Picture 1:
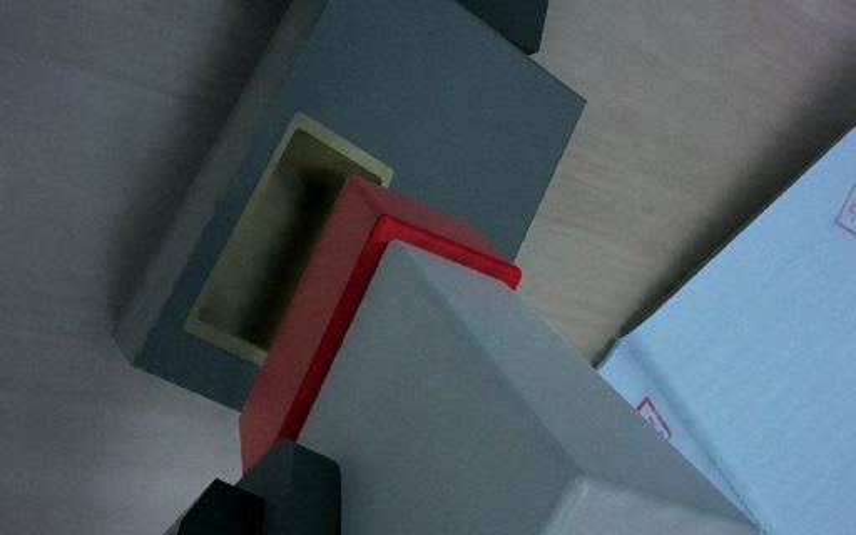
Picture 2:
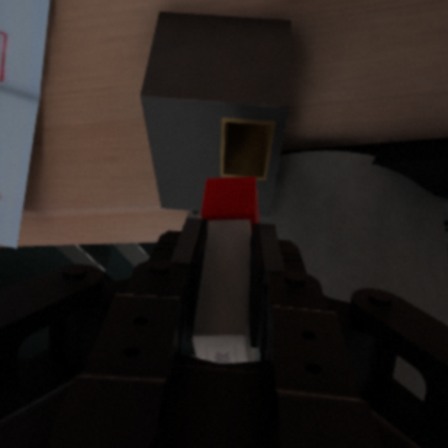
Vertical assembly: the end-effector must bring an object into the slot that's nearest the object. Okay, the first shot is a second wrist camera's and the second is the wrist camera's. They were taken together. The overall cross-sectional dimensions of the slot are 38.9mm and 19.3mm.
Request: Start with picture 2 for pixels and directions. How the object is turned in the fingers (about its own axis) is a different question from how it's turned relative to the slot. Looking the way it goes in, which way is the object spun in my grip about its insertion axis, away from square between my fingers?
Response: Counterclockwise

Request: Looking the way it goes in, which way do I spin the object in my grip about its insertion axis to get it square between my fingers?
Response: Clockwise

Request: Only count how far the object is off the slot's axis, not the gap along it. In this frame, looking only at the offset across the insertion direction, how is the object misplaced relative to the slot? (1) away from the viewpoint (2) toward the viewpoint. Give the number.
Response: 2

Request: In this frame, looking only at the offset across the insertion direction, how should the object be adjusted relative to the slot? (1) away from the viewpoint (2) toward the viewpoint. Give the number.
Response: 1

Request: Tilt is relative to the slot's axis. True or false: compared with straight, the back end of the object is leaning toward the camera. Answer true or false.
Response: true

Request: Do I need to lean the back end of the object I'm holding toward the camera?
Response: No.

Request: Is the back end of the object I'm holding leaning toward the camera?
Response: Yes.

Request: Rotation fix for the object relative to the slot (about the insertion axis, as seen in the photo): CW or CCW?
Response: CW

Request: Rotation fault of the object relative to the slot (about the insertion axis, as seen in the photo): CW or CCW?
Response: CCW

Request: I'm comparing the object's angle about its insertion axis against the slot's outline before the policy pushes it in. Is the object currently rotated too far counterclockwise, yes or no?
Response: Yes.

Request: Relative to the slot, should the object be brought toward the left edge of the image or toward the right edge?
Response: It should be brought toward the right edge.

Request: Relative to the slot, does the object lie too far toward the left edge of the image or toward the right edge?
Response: It lies too far toward the left edge.
